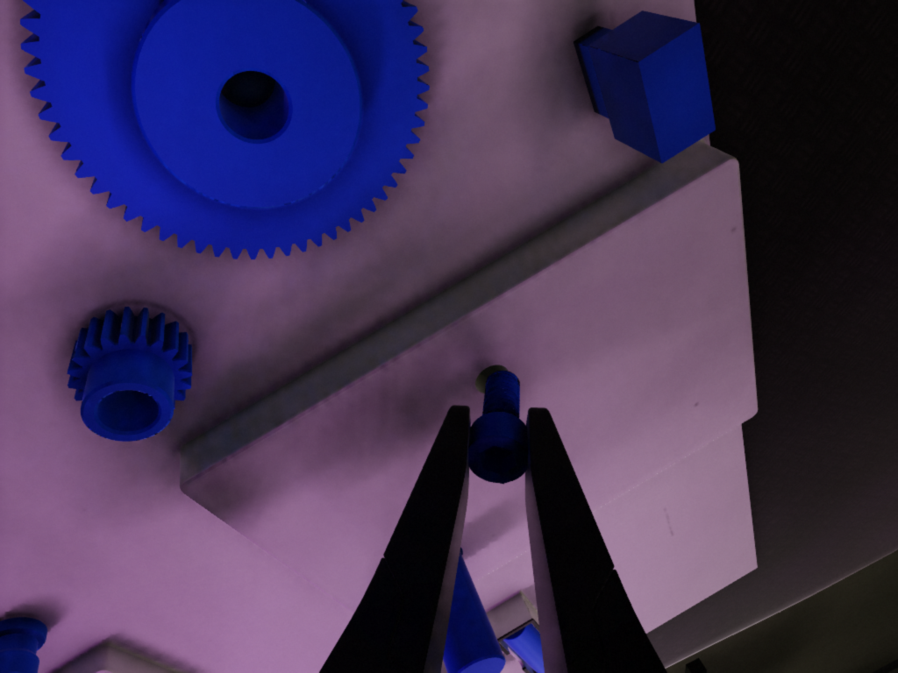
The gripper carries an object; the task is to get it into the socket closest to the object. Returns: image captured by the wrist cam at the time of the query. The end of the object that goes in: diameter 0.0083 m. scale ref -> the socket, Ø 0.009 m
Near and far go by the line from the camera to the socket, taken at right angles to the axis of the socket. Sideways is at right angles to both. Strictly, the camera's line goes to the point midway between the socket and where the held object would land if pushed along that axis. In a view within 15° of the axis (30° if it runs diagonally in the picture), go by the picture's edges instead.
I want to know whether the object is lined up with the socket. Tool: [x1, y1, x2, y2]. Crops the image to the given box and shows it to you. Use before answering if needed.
[450, 300, 610, 460]
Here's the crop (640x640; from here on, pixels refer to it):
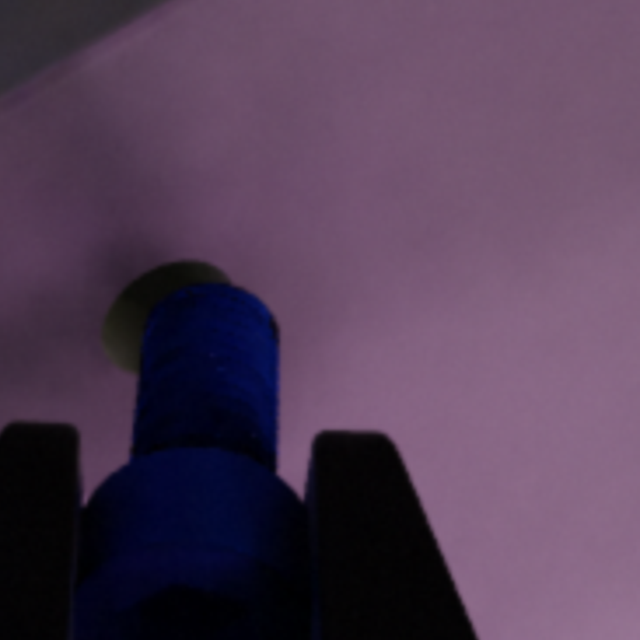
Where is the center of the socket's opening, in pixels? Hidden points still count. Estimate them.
(169, 319)
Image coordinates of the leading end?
(211, 334)
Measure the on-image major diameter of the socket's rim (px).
140
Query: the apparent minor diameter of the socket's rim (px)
98
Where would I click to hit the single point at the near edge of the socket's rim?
(142, 277)
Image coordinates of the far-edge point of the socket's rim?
(196, 359)
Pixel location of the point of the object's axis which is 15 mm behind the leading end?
(197, 485)
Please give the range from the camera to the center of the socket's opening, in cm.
15.1 cm
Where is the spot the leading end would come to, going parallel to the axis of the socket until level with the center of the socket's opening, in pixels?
(174, 278)
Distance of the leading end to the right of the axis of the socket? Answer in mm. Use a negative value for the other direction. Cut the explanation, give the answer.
+1.7
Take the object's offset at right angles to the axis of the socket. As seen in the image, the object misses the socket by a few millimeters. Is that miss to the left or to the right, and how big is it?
To the right, 1.7 mm
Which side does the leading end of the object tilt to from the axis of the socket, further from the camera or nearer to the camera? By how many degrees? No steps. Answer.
19° further
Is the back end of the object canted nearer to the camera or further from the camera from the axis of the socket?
nearer
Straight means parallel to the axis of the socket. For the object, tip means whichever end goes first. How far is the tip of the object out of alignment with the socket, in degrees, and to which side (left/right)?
20 degrees, right
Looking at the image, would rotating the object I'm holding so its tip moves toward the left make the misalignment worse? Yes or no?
No
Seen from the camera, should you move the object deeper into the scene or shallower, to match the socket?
Deeper
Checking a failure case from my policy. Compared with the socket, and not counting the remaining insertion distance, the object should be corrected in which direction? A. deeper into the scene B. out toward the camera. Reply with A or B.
A
